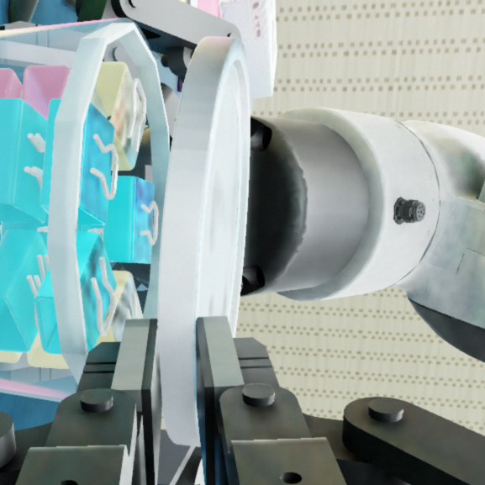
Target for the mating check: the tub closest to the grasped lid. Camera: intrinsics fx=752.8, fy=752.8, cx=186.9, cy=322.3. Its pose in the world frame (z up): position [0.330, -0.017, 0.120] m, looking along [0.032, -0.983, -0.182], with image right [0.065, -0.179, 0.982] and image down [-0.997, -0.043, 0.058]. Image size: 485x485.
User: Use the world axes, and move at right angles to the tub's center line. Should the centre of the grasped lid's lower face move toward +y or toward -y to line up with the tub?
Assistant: +y
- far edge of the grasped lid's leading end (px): [221, 244]

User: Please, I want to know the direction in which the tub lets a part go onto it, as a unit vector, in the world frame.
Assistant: [0.00, 0.00, -1.00]
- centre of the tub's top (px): [135, 221]
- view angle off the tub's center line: 75°

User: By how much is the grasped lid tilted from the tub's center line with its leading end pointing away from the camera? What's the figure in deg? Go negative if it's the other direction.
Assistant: -2

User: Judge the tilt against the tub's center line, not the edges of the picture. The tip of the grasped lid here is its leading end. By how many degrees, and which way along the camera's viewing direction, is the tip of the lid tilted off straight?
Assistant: 2° toward the camera
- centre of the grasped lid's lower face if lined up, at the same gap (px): [194, 223]

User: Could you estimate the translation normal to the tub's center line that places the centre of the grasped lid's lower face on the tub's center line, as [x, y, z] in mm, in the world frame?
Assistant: [4.8, 7.3, 0.0]

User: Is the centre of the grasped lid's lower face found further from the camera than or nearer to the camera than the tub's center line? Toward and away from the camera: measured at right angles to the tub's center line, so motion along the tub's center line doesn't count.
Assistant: further

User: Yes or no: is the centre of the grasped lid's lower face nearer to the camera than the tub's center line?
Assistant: no
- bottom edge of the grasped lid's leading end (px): [184, 437]

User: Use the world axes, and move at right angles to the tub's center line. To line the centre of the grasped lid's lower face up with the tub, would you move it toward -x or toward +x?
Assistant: +x
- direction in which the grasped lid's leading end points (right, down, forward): [-0.98, -0.09, 0.15]
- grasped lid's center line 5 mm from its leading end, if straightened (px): [216, 247]
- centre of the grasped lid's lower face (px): [198, 246]
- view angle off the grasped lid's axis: 82°

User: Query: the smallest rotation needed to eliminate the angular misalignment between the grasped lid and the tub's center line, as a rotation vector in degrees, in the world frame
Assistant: [-2, 2, 0]
